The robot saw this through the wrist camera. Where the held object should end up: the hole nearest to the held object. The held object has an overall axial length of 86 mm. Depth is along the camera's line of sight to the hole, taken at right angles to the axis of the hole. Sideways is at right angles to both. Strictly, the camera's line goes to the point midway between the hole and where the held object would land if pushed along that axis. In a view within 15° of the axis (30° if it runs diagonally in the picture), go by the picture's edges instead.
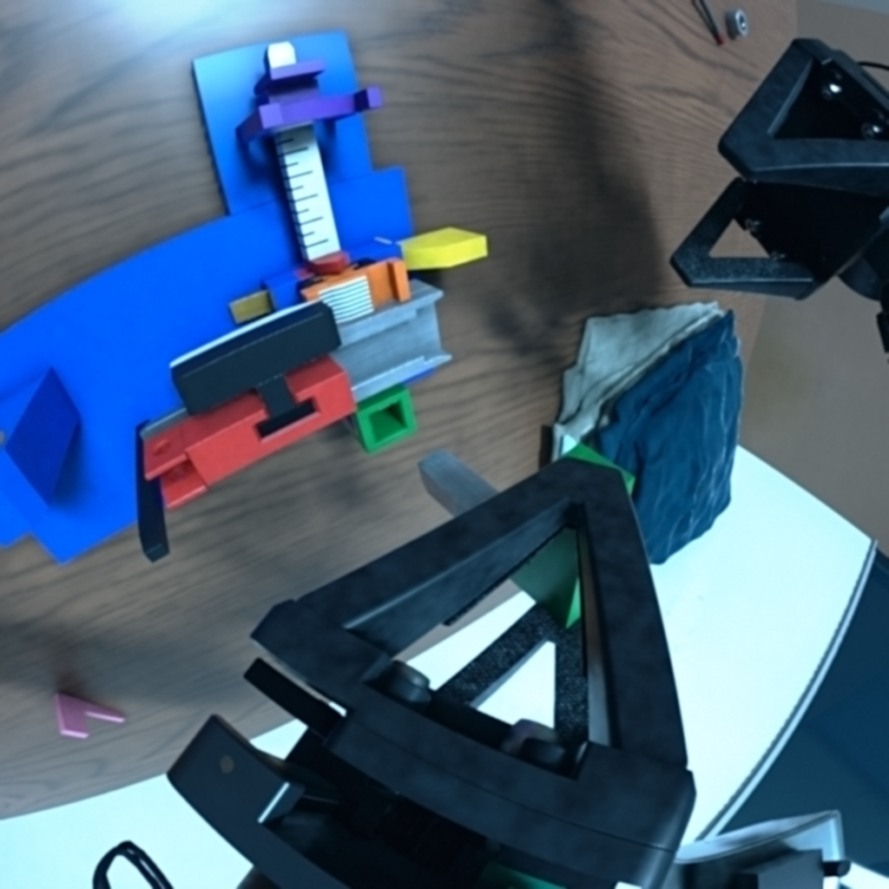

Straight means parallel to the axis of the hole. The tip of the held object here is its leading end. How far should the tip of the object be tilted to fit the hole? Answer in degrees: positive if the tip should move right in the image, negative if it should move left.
+3°
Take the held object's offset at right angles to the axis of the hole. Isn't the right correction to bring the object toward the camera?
Yes
